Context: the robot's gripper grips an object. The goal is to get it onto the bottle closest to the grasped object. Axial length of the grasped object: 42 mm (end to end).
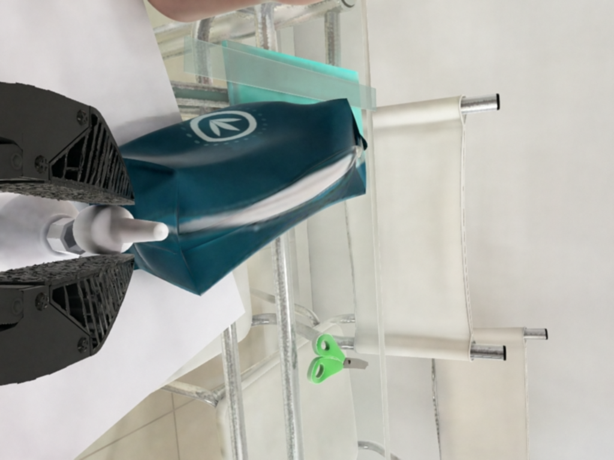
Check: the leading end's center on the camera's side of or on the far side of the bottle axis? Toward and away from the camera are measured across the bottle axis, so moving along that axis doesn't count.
far side
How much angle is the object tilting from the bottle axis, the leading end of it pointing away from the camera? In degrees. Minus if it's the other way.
-1
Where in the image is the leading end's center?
(95, 229)
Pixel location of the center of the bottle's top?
(78, 236)
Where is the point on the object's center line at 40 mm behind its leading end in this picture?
(158, 231)
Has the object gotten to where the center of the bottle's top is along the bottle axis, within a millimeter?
no
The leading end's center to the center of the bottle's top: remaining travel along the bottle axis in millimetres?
7.6 mm
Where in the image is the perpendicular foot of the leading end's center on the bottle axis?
(88, 237)
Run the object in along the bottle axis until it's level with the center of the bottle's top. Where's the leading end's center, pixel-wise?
(85, 229)
